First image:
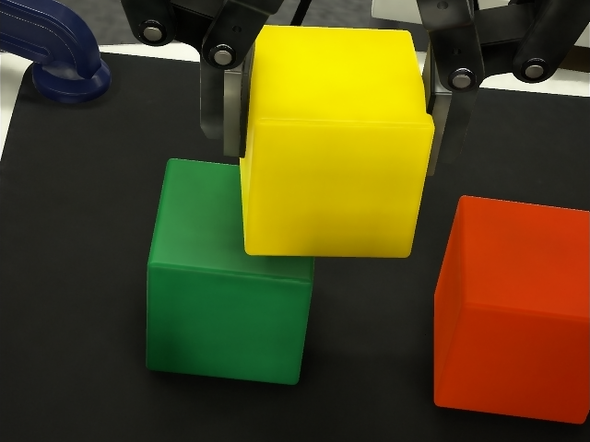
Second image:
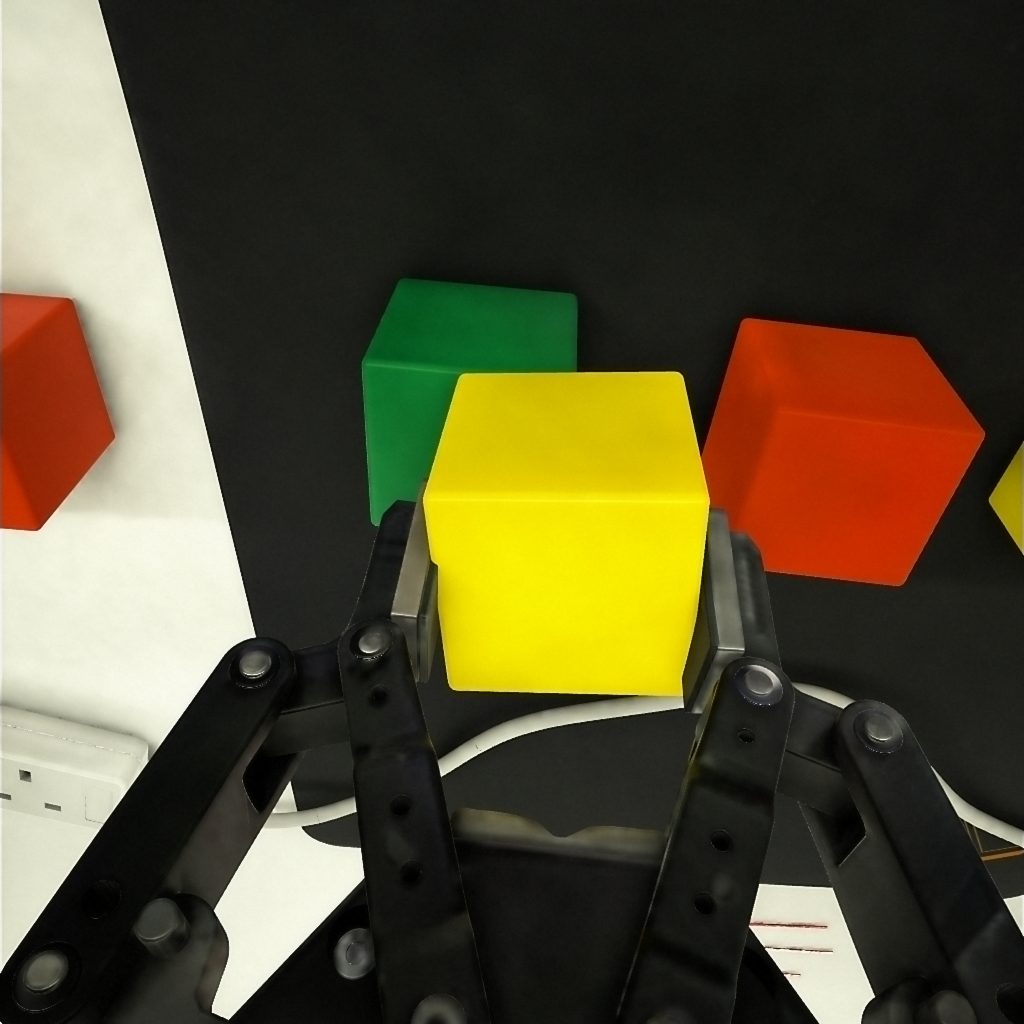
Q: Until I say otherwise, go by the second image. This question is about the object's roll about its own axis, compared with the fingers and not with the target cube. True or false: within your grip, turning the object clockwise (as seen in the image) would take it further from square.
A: False
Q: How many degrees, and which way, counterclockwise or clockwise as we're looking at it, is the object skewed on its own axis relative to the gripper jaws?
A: 6.6 degrees counterclockwise
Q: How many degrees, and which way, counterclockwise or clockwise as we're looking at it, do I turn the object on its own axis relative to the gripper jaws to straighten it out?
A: 6.6 degrees clockwise
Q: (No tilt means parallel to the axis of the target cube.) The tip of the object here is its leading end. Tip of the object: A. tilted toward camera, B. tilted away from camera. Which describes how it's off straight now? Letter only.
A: B
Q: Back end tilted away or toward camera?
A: toward
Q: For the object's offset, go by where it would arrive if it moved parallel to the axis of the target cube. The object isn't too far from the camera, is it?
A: No, it isn't.
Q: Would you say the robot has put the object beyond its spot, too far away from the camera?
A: No
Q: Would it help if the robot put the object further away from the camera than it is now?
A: Yes
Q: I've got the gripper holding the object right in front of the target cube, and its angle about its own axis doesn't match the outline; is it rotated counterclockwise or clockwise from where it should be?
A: It's rotated 6.9° counterclockwise from where it should be.
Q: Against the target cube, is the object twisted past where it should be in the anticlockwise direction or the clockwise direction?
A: anticlockwise
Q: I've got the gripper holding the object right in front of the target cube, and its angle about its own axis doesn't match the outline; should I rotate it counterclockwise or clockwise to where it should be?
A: Rotate it 6.9° clockwise.
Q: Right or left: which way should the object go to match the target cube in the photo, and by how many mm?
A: Left, 25.4 mm
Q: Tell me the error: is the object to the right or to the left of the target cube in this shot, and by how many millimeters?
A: To the right, 25.4 millimeters
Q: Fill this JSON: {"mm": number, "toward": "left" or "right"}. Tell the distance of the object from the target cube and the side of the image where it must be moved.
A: {"mm": 25.4, "toward": "left"}
